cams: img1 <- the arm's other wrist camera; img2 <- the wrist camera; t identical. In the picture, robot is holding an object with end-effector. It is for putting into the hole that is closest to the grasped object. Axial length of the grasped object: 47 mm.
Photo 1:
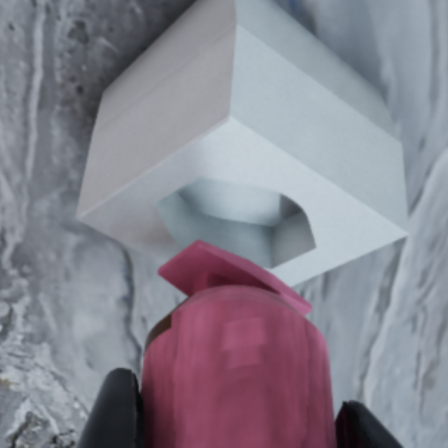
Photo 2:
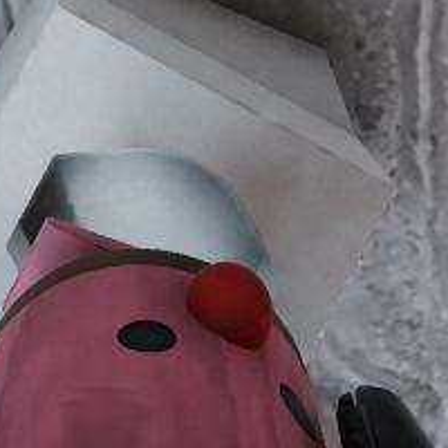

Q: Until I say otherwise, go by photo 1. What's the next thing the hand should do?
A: Swing the object's rear end 3 degrees to the left and 7 degrees away from the viewer, pivoting on its leading end. Then guide it straight in.
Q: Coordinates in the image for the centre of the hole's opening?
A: (237, 226)
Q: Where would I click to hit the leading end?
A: (236, 282)
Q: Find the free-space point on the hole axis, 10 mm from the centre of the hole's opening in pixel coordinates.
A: (234, 268)
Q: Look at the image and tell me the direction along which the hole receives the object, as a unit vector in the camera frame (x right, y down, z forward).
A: [0.11, -0.79, 0.61]
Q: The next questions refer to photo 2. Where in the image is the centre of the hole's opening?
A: (142, 264)
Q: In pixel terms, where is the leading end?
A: (141, 312)
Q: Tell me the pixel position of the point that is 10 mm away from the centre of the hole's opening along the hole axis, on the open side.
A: (144, 298)
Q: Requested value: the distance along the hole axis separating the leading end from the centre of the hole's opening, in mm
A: 13.2 mm
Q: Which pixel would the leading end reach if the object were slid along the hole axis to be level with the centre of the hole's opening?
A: (139, 266)
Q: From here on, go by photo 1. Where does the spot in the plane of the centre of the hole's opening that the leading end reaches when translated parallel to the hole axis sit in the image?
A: (239, 225)
